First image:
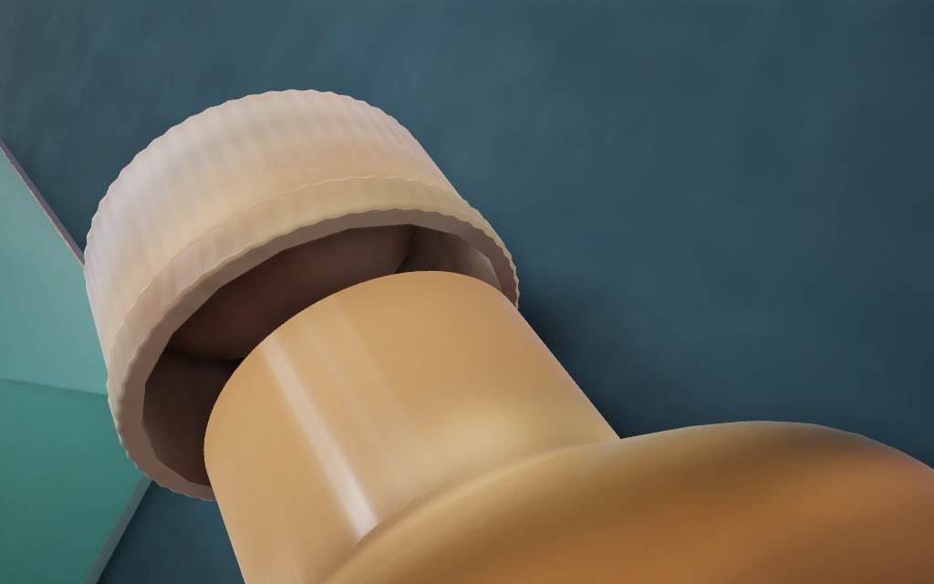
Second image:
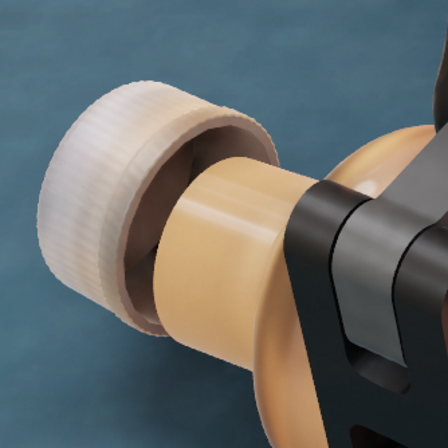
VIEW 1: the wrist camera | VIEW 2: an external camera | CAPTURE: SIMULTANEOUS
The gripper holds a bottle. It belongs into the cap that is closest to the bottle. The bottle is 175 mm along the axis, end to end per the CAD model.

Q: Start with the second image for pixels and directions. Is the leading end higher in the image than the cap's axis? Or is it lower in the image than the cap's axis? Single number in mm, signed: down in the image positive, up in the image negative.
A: 2.4

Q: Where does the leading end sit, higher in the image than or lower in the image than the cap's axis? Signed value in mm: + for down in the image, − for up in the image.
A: 2.4

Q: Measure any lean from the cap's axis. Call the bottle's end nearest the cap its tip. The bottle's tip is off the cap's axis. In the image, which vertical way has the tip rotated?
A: Down

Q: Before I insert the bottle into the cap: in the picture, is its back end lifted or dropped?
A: Lifted

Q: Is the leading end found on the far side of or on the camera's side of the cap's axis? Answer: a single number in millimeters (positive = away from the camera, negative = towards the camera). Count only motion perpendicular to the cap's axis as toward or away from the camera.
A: 2.8

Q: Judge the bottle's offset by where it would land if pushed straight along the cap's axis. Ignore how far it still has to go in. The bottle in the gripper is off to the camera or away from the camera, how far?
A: Away from the camera, 2.8 mm.
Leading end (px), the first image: [377, 410]
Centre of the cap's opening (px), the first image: [337, 371]
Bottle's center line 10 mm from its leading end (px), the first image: [419, 485]
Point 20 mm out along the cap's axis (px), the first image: [422, 542]
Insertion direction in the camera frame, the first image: [-0.45, -0.67, 0.59]
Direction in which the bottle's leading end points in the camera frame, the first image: [-0.45, -0.60, 0.66]
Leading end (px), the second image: [219, 252]
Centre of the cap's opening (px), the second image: [199, 227]
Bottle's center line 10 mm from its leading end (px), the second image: [263, 268]
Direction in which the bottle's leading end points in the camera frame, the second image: [-0.71, -0.30, 0.63]
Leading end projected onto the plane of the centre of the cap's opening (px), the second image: [201, 243]
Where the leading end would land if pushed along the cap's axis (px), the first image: [361, 379]
